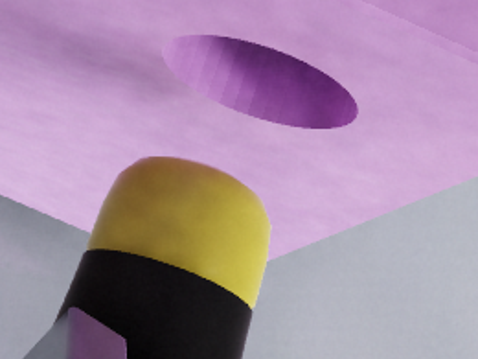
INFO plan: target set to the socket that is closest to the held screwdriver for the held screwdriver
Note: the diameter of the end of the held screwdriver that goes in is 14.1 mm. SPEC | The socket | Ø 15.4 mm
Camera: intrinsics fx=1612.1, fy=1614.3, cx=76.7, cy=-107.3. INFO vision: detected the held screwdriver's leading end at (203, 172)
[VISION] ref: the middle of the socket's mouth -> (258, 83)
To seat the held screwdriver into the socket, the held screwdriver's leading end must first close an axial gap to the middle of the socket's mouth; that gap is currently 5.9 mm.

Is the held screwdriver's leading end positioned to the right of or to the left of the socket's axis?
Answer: Left

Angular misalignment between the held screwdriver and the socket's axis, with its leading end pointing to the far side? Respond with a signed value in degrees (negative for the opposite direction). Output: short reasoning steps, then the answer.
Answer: Leading end at (203, 172)
10 mm back along its center line: (163, 294)
If it were straight, that would be at (162, 293)
The difference has a component of 0.0 px to the near side
At about 2.89 px/mm, that's 0.0 / 2.89 = 0.0 mm
Its rear end leans asin(0.0 / 10) = 0° that way
=> 0

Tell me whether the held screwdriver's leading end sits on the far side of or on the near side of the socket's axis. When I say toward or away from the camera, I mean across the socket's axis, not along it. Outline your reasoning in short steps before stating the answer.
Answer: Leading end at (203, 172), socket at (258, 83)
Gap along the axis ≈ 5.9 mm
Pushed straight in, it lands at (225, 105)
Its miss has a component of 31.8 px to the far side
Scale that way ≈ 4.35 px/mm
Offset = 31.8 / 4.35 = 7.3 mm
=> Far side
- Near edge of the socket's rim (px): (271, 48)
